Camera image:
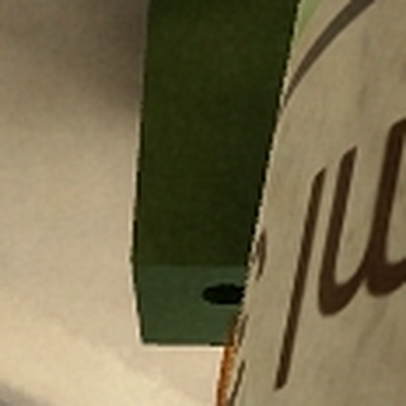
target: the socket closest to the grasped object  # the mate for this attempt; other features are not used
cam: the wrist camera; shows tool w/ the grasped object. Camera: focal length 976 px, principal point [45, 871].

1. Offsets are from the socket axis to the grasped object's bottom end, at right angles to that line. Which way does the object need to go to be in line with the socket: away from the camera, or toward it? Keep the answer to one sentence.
It needs to go toward the camera.
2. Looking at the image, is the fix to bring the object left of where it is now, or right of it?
The fix is to bring it left.
